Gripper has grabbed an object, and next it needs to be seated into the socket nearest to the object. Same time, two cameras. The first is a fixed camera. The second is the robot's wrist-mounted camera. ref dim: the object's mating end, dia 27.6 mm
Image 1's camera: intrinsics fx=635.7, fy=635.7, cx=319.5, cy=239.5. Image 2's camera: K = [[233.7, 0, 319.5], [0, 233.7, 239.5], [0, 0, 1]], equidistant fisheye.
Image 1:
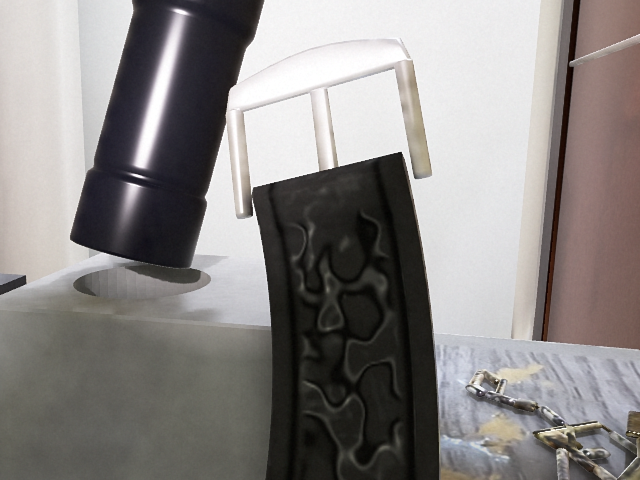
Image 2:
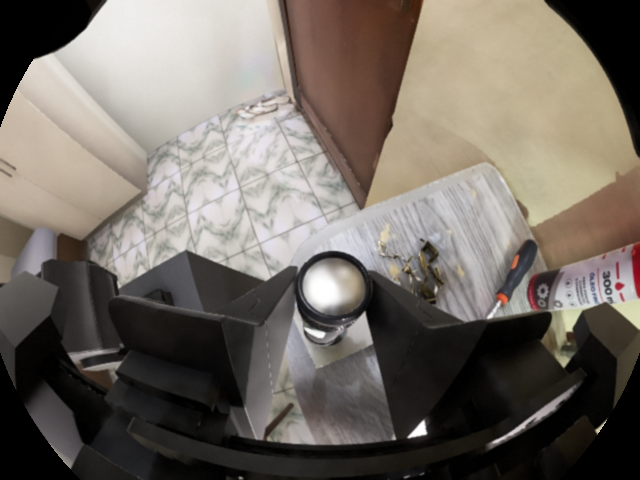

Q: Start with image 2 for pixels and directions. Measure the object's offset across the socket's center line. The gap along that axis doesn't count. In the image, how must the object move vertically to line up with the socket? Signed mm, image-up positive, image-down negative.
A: -2 mm
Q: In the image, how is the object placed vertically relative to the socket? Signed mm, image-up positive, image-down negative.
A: +2 mm
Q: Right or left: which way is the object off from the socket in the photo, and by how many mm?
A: Left, 6 mm
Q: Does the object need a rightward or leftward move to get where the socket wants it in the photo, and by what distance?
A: Rightward, 6 mm
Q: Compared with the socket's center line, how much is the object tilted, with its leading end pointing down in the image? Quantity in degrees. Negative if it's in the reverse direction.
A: +16
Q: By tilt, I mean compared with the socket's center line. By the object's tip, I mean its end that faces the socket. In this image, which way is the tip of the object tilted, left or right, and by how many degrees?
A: Left, 6 degrees
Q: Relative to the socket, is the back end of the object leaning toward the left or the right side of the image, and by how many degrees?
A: Toward the right side, 6 degrees
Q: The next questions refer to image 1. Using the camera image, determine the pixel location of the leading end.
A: x=131, y=254
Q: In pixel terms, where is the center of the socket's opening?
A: x=144, y=280
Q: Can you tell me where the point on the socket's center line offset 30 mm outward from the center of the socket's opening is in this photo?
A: x=140, y=144
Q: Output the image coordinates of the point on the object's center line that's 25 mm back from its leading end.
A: x=159, y=149
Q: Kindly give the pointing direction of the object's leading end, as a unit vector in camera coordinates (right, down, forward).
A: [-0.26, 0.97, 0.00]
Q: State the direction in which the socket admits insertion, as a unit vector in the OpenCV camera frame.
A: [-0.03, 0.98, 0.19]
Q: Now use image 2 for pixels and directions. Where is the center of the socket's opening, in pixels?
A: x=329, y=332
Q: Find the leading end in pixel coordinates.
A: x=320, y=330
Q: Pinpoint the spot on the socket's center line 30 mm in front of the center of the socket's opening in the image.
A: x=328, y=337
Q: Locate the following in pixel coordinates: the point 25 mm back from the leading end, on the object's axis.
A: x=322, y=324
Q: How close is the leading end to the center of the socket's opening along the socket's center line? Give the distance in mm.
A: 5 mm
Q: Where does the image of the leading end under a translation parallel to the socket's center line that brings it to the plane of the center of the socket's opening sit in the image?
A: x=321, y=329
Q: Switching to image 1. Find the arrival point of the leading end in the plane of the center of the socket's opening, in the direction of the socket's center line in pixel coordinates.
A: x=131, y=274
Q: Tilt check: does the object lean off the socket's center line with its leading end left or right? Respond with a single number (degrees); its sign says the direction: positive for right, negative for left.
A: -16
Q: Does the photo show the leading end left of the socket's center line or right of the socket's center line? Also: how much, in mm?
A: left, 3 mm
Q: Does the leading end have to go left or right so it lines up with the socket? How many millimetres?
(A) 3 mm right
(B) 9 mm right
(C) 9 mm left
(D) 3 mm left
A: A
